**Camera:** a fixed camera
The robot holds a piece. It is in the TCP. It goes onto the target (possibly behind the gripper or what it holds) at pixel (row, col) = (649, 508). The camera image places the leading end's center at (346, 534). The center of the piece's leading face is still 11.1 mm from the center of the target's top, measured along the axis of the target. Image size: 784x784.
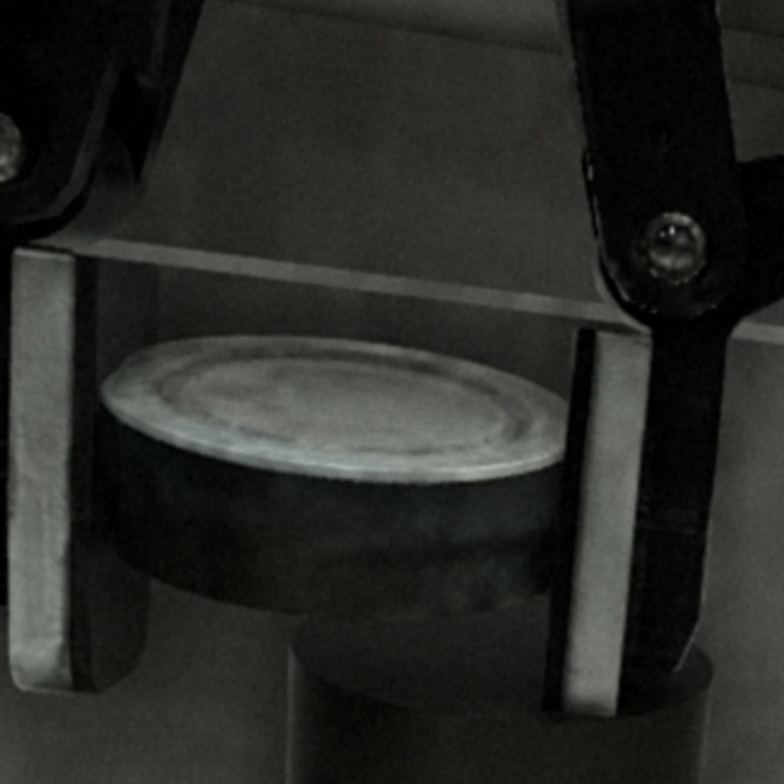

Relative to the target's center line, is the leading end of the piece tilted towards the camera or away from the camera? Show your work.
Leading end at (346, 534)
10 mm back along its center line: (350, 428)
If it were straight, that would be at (350, 426)
The difference has a component of 2.1 px towards the camera
At about 2.28 px/mm, that's 2.1 / 2.28 = 0.9 mm
Its upper end leans asin(0.9 / 10) = 5° that way, so its leading end points away from the camera
Answer: away
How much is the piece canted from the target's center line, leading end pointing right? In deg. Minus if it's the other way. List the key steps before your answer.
Leading end at (346, 534)
10 mm back along its center line: (350, 428)
If it were straight, that would be at (350, 426)
The difference has a component of 1.1 px right
At about 11.87 px/mm, that's 1.1 / 11.87 = 0.1 mm
Its upper end leans asin(0.1 / 10) = 1° that way, so its leading end points left
Answer: -1
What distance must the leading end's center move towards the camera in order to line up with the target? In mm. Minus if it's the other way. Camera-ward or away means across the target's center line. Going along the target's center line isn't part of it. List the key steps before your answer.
Leading end at (346, 534), target at (508, 649)
Gap along the axis ≈ 11.1 mm
Pushed straight on, it lands at (341, 650)
Its miss has a component of 10.8 px towards the camera
Scale that way ≈ 3.28 px/mm
Offset = 10.8 / 3.28 = 3.3 mm
Answer: -3.3
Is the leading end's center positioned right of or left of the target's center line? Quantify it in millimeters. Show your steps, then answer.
Leading end at (346, 534), target at (508, 649)
Gap along the axis ≈ 11.1 mm
Pushed straight on, it lands at (341, 650)
Its miss has a component of 167.0 px left
Scale that way ≈ 10.91 px/mm
Offset = 167.0 / 10.91 = 15.3 mm
Answer: left, 15.3 mm
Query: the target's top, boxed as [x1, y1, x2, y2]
[289, 590, 715, 722]
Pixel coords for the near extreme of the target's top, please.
(515, 722)
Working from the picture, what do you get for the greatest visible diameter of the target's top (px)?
427 px
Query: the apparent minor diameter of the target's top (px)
129 px
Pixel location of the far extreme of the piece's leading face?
(358, 467)
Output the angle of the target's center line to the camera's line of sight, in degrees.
72°
